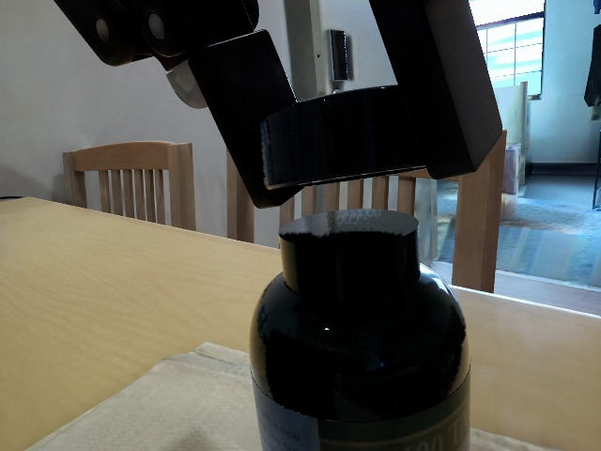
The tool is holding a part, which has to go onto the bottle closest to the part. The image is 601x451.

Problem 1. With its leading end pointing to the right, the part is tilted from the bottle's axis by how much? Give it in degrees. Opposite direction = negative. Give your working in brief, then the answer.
Leading end at (358, 177)
10 mm back along its center line: (352, 130)
If it were straight, that would be at (355, 129)
The difference has a component of 3.0 px to the left
At about 4.87 px/mm, that's 3.0 / 4.87 = 0.6 mm
Its back end leans asin(0.6 / 10) = 3° that way, so its leading end points to the right
Answer: 3
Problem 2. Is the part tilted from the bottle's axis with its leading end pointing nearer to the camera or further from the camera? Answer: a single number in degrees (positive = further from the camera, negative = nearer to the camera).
-10
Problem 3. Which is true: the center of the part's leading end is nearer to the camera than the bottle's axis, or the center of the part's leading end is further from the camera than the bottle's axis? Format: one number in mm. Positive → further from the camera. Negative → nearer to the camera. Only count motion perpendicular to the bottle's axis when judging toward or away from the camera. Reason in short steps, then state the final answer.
Leading end at (358, 177), bottle at (346, 225)
Gap along the axis ≈ 10.3 mm
Pushed straight on, it lands at (361, 224)
Its miss has a component of 0.8 px nearer to the camera
Scale that way ≈ 1.19 px/mm
Offset = 0.8 / 1.19 = 0.7 mm
Answer: -0.7
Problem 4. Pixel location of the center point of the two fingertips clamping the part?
(368, 181)
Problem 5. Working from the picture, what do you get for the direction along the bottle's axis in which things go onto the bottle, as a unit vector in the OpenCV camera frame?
[0.10, 0.96, 0.25]
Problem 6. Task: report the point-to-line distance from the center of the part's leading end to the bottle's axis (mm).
3.3 mm
